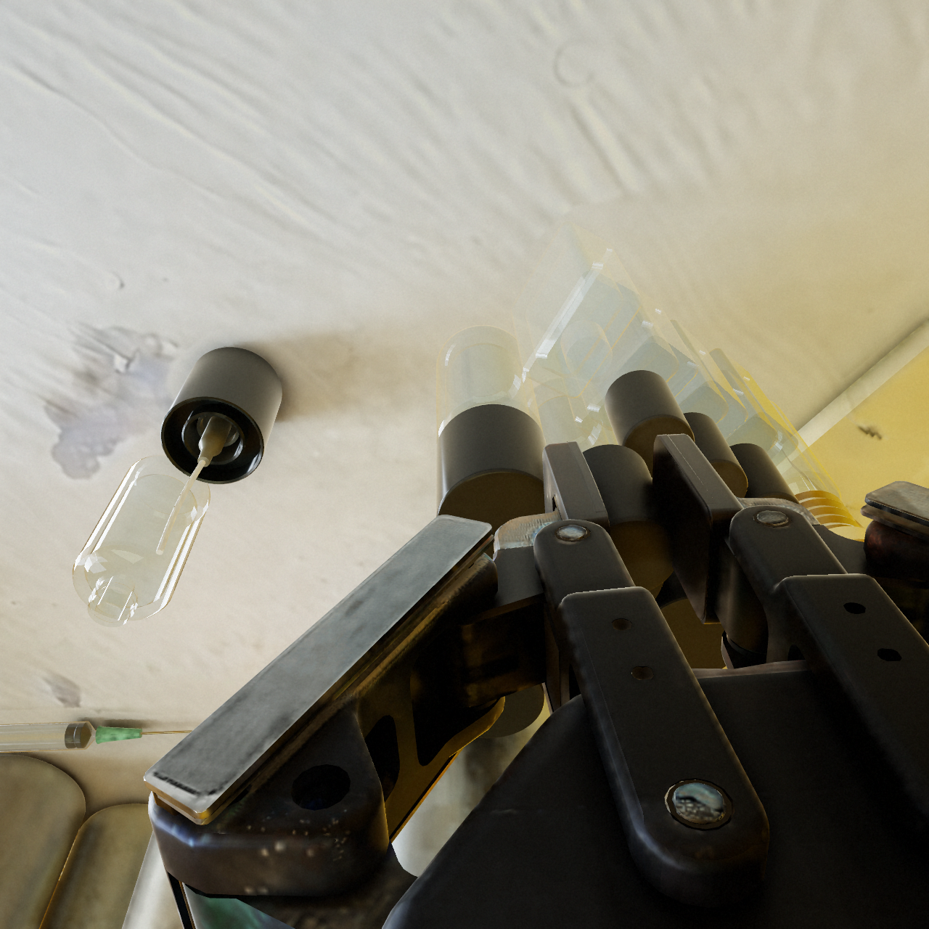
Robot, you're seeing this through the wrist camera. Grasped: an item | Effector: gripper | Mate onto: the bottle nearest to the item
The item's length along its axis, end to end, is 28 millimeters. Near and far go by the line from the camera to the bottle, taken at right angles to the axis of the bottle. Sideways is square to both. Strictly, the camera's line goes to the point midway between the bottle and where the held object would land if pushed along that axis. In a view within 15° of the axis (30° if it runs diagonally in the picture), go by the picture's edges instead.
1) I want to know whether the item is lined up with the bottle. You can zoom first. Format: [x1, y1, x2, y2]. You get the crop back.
[440, 260, 780, 600]
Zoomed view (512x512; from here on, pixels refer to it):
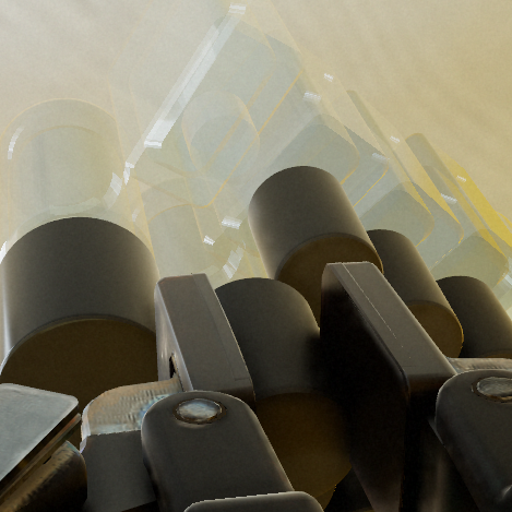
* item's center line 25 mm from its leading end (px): (283, 439)
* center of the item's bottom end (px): (248, 333)
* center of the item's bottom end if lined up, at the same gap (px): (278, 292)
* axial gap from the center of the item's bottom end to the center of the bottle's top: 0.0491 m
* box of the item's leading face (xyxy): [183, 278, 314, 385]
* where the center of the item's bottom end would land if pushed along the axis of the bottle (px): (201, 183)
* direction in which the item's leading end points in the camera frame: [-0.04, -0.54, 0.84]
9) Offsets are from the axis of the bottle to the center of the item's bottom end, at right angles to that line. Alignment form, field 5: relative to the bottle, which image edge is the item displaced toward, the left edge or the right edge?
Left edge
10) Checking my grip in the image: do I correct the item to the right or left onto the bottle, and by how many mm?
Right, 5.9 mm
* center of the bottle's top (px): (224, 148)
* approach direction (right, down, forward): [-0.03, -0.53, 0.85]
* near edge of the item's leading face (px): (230, 281)
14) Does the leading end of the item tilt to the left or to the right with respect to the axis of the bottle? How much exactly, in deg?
0 deg
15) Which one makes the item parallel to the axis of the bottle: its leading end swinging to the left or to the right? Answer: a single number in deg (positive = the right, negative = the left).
0
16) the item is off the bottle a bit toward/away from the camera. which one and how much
away, 5.2 mm
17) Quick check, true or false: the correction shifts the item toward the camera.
True
